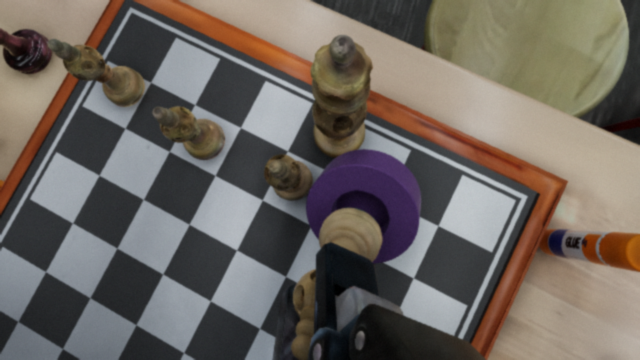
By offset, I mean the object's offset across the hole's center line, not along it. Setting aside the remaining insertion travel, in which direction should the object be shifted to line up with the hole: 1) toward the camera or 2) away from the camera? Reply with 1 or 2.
2
